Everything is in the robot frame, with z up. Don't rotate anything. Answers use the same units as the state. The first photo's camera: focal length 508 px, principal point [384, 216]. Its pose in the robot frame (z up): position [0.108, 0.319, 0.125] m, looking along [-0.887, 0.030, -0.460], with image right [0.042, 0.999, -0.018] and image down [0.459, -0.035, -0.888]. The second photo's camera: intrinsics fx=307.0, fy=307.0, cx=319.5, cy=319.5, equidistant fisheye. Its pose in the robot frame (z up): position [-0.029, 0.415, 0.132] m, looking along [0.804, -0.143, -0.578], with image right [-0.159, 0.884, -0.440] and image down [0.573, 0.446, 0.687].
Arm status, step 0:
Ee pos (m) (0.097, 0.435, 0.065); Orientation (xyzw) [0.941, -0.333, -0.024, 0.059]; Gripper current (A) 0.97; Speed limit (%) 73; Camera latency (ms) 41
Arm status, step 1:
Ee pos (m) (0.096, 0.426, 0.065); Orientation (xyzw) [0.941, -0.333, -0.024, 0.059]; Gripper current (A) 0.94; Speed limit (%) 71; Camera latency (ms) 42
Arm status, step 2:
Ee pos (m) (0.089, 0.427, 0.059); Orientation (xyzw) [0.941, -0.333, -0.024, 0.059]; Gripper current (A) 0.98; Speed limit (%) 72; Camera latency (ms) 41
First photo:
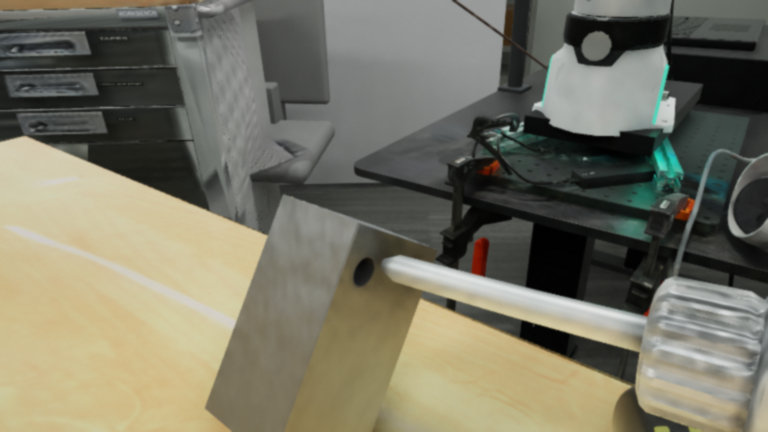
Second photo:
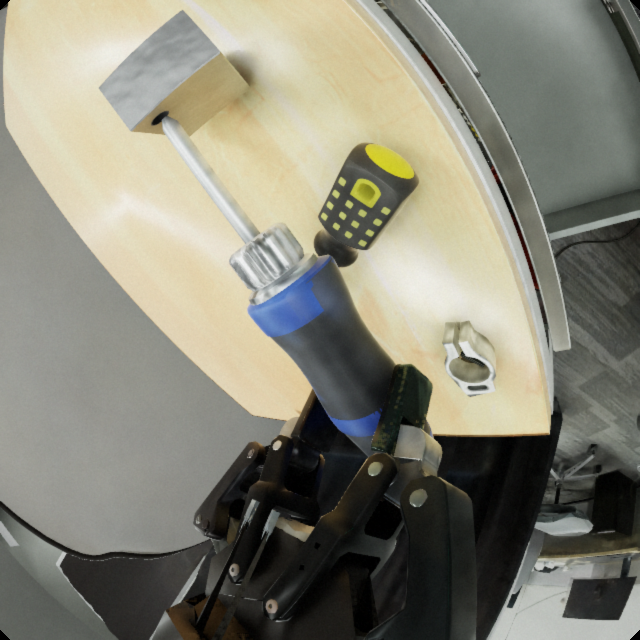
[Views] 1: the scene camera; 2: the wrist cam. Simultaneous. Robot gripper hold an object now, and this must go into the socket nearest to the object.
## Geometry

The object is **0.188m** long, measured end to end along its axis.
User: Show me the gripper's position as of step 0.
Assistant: (0.097, 0.435, 0.065)

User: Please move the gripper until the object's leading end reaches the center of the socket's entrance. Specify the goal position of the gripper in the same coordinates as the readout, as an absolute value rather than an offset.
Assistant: (0.090, 0.422, 0.058)

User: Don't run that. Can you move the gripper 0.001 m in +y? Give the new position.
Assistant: (0.089, 0.428, 0.059)
